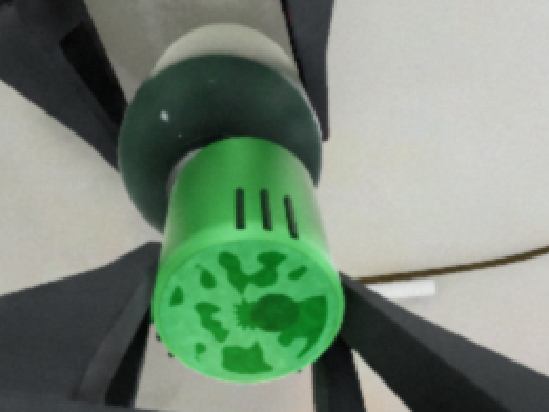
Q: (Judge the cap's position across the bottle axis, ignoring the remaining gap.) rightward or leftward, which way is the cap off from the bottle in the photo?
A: rightward

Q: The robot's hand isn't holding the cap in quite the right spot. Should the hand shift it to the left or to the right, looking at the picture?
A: It should shift it to the left.

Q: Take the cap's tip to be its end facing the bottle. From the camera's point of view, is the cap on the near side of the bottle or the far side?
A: The far side.

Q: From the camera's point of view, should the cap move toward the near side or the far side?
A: Toward the near side.

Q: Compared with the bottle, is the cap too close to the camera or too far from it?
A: Too far

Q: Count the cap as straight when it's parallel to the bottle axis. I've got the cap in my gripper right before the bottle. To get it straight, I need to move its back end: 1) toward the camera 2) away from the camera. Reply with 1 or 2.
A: 1
